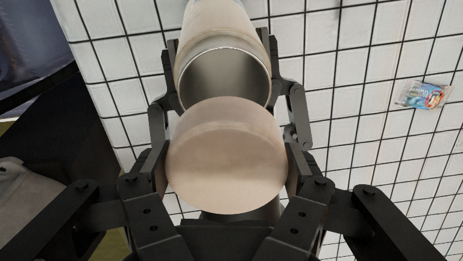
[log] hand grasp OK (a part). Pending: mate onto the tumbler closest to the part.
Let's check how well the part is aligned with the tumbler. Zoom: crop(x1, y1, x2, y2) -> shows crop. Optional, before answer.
crop(90, 0, 330, 240)
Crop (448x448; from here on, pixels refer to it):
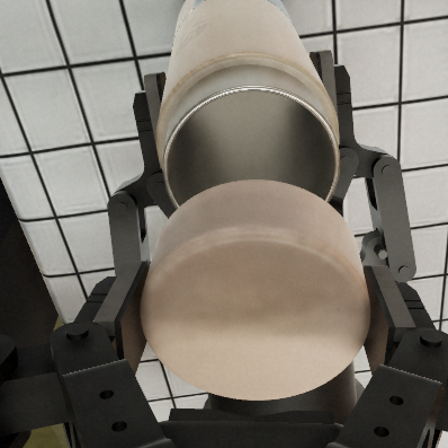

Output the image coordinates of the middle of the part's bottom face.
(256, 269)

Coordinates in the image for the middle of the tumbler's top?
(252, 173)

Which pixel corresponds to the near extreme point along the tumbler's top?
(242, 85)

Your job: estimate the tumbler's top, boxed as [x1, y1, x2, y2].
[162, 84, 341, 246]

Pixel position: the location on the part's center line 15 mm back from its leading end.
(256, 300)

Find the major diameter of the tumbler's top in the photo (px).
180

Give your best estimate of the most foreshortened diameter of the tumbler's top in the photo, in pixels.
161

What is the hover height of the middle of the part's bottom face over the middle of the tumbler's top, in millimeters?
18.9

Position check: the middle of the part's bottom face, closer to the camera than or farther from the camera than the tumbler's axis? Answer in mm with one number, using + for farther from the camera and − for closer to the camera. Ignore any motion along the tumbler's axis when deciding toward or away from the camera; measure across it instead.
23.6

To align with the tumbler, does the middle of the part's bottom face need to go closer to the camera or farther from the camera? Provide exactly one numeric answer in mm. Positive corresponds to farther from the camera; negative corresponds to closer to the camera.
-23.6

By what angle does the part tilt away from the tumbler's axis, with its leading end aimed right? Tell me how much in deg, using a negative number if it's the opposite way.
5

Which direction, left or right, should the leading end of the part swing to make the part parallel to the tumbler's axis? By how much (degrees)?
5° left
